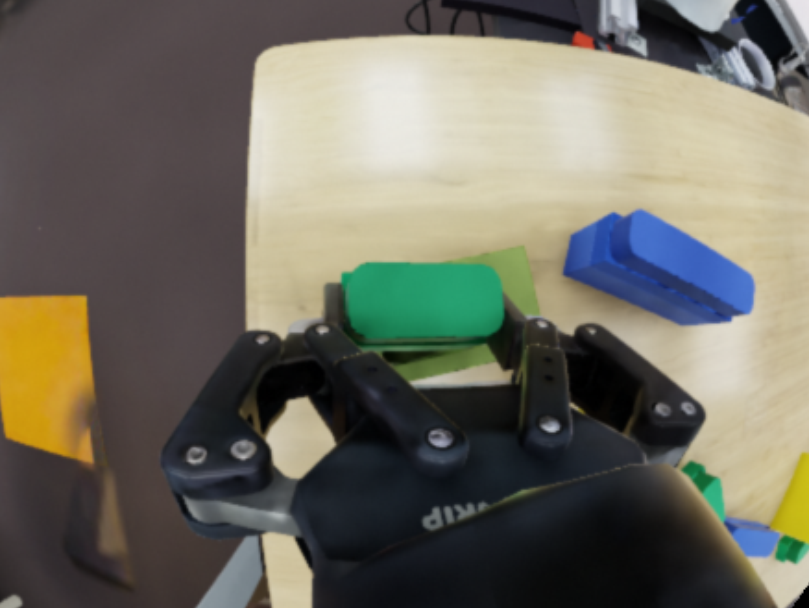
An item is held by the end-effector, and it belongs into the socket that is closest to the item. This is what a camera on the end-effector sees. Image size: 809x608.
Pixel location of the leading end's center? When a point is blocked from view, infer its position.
(400, 320)

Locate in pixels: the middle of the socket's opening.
(438, 324)

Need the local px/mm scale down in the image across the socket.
1.9

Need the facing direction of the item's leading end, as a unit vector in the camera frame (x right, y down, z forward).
[-0.05, 0.26, 0.96]

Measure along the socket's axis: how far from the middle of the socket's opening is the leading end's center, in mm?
Can't tell exactly when looking along the axis: roughly 0 to 21 mm. A look from the side would help.

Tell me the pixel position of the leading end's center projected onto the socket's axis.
(441, 324)

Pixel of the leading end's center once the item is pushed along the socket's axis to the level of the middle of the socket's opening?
(399, 321)

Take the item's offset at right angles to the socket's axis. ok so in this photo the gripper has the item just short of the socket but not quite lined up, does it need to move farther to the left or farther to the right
farther to the right

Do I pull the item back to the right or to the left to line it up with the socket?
right

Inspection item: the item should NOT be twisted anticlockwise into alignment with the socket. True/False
False

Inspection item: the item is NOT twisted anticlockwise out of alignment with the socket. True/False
True

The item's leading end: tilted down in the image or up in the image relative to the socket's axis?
Down

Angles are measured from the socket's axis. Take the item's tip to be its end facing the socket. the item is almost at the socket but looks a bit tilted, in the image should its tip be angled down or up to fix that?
its tip should be angled up.

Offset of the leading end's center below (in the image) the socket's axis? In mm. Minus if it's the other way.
-2.1
